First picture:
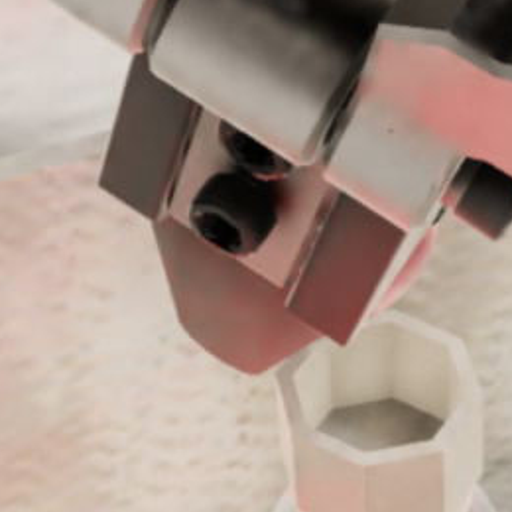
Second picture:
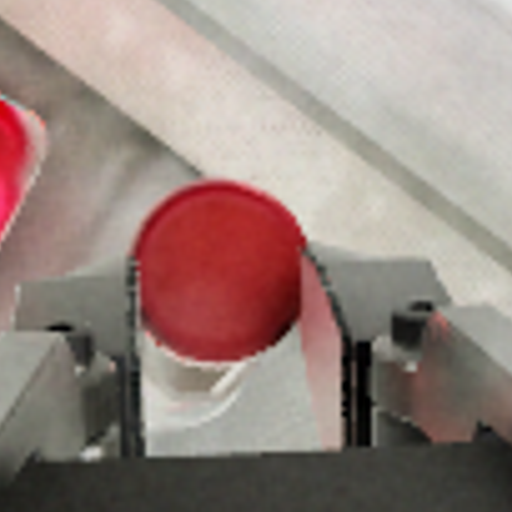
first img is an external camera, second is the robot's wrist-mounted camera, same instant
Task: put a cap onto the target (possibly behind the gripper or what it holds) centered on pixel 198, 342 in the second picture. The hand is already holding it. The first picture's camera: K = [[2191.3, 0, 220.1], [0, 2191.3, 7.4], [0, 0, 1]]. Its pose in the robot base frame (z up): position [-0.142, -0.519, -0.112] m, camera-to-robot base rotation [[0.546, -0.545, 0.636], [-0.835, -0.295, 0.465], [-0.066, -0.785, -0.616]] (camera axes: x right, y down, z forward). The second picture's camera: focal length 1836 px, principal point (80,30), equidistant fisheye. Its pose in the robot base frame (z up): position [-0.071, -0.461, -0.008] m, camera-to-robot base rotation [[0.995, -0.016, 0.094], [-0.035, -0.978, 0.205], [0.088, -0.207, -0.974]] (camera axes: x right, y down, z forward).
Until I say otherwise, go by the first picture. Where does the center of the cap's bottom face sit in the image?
(300,232)
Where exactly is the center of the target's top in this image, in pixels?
(379,384)
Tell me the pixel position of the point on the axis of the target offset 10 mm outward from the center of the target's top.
(376,302)
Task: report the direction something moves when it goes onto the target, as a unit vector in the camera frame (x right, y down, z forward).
[0.07, 0.79, 0.62]
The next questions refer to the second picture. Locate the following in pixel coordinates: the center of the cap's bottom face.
(215,279)
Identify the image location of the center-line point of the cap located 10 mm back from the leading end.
(218,272)
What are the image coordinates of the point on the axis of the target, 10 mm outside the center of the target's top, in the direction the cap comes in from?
(209,338)
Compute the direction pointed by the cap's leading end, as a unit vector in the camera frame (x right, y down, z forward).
[0.04, 0.22, 0.97]
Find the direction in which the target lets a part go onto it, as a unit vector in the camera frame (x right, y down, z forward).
[-0.09, 0.21, 0.97]
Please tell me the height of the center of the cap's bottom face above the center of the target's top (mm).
14.1 mm
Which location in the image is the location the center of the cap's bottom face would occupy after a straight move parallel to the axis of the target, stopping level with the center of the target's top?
(198,287)
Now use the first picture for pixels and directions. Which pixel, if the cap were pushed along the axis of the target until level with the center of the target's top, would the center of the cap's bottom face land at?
(307,349)
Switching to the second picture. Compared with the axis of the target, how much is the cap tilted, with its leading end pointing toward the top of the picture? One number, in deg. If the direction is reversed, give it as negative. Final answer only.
-1
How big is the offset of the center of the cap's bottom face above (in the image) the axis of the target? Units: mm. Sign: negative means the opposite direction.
7.4
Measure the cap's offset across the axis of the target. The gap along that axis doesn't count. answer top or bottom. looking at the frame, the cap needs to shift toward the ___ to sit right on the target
bottom
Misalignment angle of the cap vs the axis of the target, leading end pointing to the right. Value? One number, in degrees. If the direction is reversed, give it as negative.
8
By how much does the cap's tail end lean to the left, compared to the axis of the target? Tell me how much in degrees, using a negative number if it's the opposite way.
8
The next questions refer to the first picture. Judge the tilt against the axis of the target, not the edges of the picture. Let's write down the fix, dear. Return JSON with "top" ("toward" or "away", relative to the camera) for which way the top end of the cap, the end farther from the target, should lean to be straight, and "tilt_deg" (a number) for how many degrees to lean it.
{"top": "away", "tilt_deg": 6}
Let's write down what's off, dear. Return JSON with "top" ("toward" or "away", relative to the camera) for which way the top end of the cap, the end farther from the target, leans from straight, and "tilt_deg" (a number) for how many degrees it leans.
{"top": "toward", "tilt_deg": 6}
